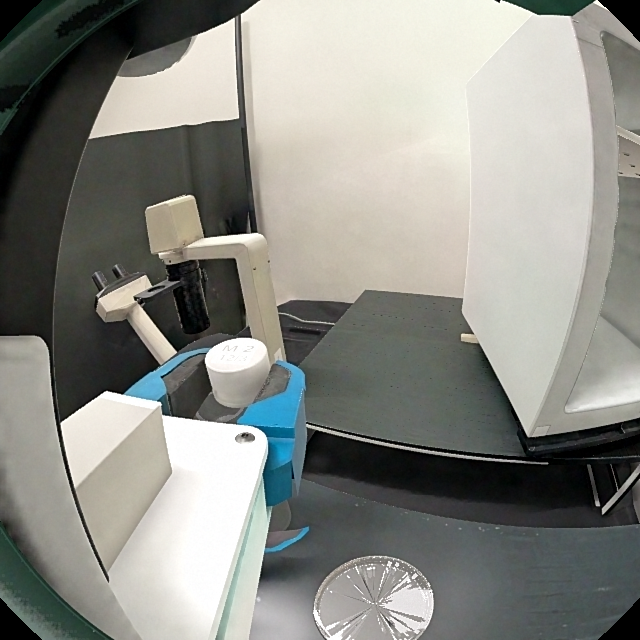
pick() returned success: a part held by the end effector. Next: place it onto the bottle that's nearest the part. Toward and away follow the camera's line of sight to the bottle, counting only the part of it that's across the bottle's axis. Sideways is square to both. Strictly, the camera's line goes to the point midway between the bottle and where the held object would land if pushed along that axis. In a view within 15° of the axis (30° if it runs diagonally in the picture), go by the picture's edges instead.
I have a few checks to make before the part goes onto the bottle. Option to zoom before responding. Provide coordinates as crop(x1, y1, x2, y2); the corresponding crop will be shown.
crop(170, 310, 320, 460)
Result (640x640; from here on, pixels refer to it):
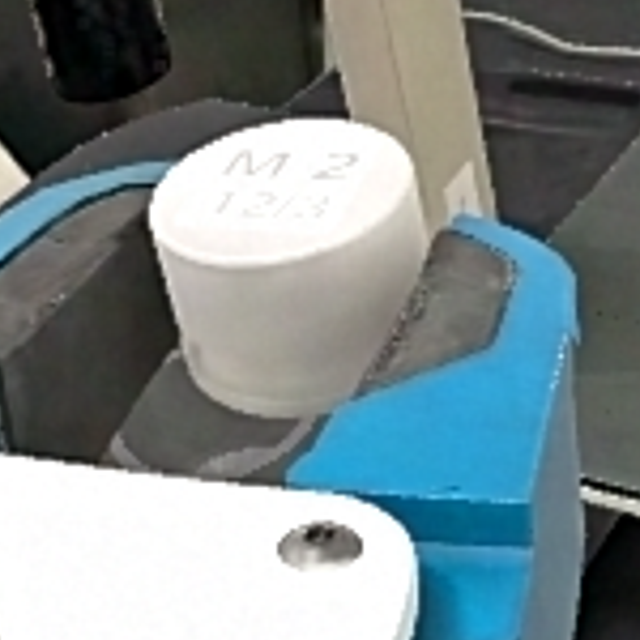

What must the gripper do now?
Move the part 18.6 mm to the left and 5.8 mm toward the viewer. Then push it straight on.

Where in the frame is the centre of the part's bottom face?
[313, 329]

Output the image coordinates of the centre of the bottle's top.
[213, 405]

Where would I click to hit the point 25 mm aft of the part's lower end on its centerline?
[281, 194]

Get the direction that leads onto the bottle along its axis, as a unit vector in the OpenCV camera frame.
[0.07, 0.90, 0.42]

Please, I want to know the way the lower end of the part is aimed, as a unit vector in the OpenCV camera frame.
[0.05, 0.90, 0.43]

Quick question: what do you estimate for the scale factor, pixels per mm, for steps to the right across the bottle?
6.4

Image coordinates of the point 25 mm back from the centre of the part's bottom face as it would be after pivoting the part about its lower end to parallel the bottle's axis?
[279, 193]

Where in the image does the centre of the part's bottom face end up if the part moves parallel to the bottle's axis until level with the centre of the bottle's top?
[319, 352]
